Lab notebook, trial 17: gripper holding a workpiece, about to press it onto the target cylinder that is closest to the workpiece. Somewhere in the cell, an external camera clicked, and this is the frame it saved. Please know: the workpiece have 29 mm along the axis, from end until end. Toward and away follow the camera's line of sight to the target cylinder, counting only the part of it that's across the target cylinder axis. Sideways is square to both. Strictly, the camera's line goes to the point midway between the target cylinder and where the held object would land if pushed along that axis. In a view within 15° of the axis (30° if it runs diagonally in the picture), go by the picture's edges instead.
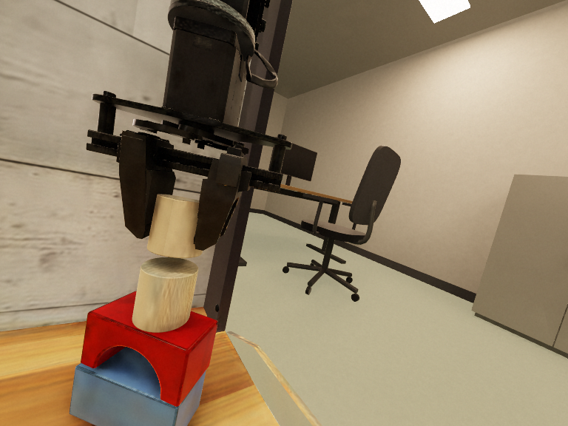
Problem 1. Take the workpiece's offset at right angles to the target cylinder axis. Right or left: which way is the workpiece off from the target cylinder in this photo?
It's off to the right.

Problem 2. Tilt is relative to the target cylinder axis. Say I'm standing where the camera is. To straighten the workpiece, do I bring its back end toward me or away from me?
Toward

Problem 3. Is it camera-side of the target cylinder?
No.
